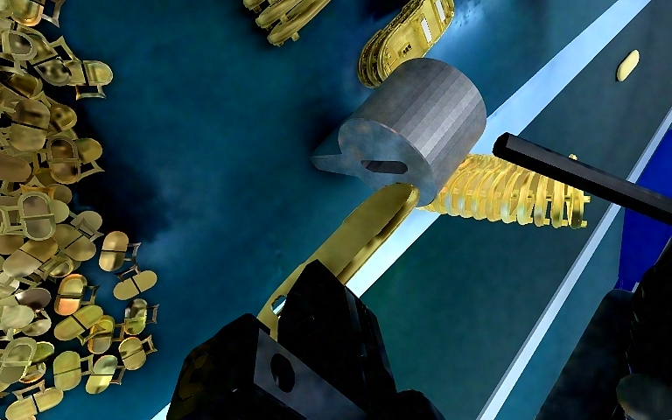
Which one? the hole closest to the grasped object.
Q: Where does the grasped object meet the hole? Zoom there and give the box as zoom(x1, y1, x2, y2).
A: zoom(250, 80, 590, 420)
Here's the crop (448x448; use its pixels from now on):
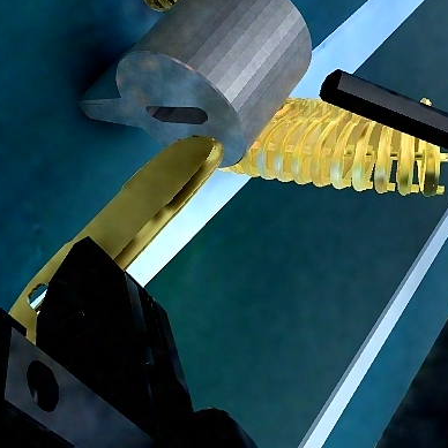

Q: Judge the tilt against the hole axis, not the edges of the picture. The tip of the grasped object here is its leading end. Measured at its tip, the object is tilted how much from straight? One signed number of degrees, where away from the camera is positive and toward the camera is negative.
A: -2°

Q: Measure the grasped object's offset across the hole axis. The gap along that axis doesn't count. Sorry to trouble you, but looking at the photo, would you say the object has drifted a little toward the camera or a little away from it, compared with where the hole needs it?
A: toward

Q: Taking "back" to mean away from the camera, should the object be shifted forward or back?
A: back

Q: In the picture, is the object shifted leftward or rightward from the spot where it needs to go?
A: It's shifted rightward.

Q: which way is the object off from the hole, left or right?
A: right

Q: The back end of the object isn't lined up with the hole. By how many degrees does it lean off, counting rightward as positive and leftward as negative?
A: -4°
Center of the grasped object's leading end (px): x=208, y=138
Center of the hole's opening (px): x=175, y=115
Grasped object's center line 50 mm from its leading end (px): x=118, y=233
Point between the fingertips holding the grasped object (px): x=92, y=252
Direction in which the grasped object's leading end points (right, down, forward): [0.68, -0.68, 0.27]
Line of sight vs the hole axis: 61 deg
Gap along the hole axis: 2.8 mm
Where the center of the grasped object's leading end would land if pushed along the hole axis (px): x=212, y=133
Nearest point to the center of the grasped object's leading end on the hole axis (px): x=171, y=119
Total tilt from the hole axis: 5 deg
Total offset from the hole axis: 16.6 mm
